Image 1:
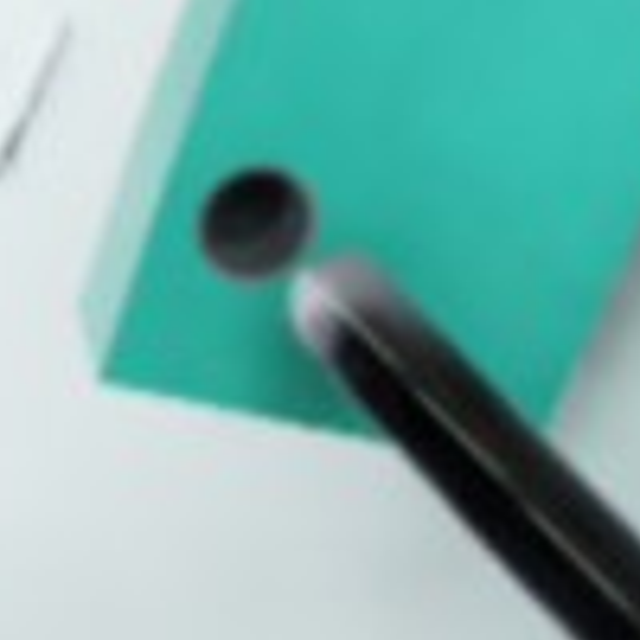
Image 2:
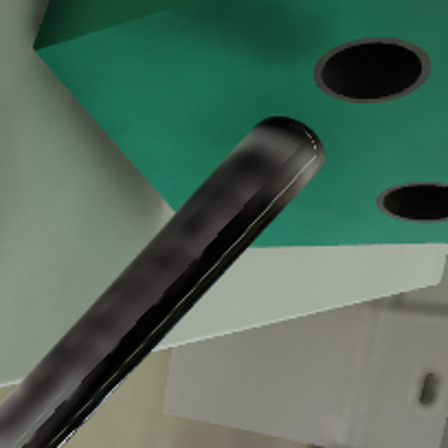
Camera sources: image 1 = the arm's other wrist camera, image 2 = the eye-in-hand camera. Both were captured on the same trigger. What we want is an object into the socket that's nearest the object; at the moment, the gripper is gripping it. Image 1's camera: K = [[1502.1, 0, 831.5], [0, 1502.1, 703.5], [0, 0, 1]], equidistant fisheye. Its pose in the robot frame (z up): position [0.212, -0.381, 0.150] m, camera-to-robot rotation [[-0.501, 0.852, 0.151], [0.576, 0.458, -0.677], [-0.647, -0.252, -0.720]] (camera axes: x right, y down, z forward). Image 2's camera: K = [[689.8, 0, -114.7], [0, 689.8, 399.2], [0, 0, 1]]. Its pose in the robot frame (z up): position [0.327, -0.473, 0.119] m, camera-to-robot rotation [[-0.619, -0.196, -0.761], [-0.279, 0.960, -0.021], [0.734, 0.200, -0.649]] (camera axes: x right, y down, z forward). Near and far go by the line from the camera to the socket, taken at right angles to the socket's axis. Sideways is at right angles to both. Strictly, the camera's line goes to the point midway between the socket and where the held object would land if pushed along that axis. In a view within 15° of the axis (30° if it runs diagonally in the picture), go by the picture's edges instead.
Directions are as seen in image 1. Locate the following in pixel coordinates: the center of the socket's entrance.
(255,223)

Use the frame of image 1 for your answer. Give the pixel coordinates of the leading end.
(323,286)

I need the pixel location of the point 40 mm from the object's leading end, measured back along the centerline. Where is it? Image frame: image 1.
(551,531)

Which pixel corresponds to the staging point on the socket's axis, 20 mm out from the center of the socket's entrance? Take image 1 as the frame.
(297,283)

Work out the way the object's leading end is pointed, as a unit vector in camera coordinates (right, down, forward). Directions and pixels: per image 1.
[-0.67, -0.68, 0.29]

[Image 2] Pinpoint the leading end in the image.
(295,138)

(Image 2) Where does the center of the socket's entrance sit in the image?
(369,72)

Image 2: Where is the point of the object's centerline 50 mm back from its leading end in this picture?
(55,398)

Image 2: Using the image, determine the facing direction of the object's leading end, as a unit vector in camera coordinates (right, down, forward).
[0.66, -0.74, -0.09]

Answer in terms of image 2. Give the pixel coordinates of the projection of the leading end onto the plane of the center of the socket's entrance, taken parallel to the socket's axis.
(316,72)

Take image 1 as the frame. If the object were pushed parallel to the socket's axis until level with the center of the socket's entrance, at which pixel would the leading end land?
(300,254)

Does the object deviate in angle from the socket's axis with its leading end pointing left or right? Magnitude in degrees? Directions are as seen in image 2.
right, 24°

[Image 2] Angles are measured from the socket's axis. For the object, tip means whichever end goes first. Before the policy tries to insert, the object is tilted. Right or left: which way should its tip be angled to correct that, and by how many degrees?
Left, 24 degrees

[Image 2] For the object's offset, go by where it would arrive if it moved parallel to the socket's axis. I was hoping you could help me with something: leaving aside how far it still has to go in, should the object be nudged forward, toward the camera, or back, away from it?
forward

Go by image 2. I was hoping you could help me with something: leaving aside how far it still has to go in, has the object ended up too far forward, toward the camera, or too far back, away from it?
back

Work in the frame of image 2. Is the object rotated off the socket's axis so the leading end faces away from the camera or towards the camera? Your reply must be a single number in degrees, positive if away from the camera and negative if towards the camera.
0

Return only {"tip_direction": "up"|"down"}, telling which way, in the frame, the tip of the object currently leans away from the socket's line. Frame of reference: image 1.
{"tip_direction": "up"}

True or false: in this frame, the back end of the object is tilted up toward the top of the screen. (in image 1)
False
